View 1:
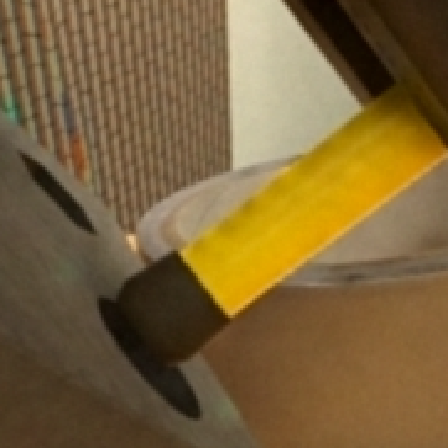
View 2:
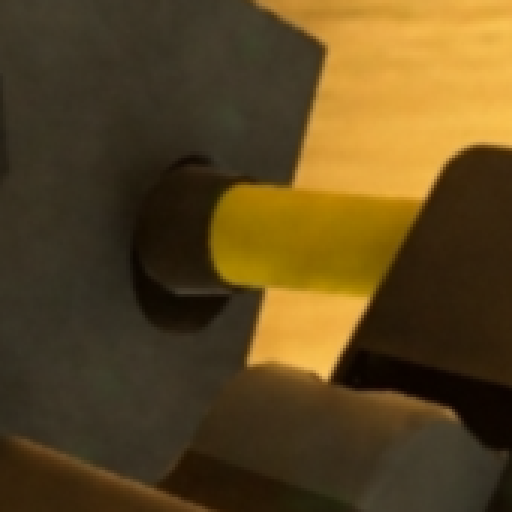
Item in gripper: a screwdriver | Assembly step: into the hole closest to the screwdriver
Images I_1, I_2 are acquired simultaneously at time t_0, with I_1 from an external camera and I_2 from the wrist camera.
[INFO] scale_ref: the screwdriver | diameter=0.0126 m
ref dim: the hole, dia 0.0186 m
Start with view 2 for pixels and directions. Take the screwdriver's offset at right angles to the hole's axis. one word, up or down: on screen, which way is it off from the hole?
up

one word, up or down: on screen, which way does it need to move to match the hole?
down

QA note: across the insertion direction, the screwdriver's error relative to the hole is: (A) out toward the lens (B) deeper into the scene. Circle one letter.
A

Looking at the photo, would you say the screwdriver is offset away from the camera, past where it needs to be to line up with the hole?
No

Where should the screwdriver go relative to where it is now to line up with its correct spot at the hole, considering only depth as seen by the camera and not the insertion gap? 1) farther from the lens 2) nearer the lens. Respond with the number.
1

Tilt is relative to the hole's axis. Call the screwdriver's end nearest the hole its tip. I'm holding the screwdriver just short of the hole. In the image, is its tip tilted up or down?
Down

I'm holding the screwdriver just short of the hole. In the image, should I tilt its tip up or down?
Up
